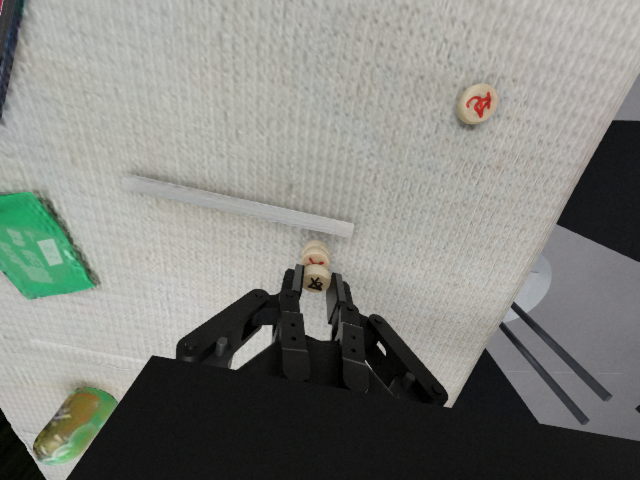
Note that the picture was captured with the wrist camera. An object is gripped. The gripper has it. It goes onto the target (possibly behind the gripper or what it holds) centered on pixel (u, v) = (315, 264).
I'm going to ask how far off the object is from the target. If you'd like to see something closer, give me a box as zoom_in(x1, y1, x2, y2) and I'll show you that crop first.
zoom_in(270, 220, 370, 320)
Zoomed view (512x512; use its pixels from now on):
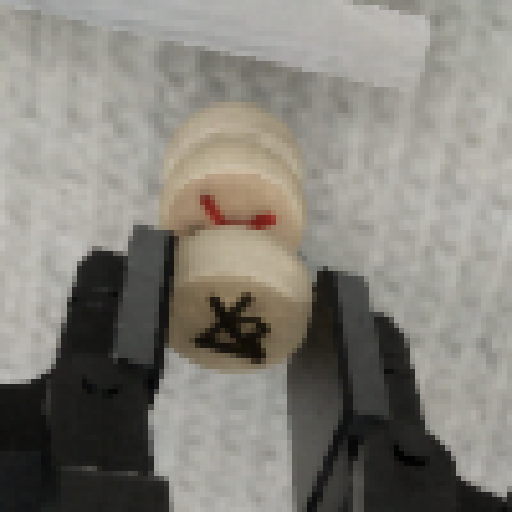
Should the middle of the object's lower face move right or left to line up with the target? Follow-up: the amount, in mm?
0.8 mm left
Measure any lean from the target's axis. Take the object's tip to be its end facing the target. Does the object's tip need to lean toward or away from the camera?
It needs to lean away from the camera.
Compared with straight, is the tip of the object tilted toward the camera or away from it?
The tip is tilted 13° toward the camera.
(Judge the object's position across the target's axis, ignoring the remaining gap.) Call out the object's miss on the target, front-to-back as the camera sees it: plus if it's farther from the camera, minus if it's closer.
+3.0 mm
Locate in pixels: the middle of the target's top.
[231, 230]
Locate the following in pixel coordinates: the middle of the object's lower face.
[235, 274]
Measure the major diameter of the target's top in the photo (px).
140
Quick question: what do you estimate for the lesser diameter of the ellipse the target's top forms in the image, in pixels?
120
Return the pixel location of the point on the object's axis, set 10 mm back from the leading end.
[231, 321]
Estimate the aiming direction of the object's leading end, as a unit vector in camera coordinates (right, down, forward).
[0.06, -0.62, 0.78]
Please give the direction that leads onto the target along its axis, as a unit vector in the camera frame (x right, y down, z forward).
[0.00, -0.43, 0.90]
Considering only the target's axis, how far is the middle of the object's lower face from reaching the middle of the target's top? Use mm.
8.8 mm
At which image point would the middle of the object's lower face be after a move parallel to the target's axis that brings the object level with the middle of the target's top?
[236, 245]
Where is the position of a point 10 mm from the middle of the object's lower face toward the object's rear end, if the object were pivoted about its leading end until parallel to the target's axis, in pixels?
[234, 310]
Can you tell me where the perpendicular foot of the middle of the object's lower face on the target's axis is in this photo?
[230, 258]
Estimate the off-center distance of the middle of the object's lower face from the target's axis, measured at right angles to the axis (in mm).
3.1
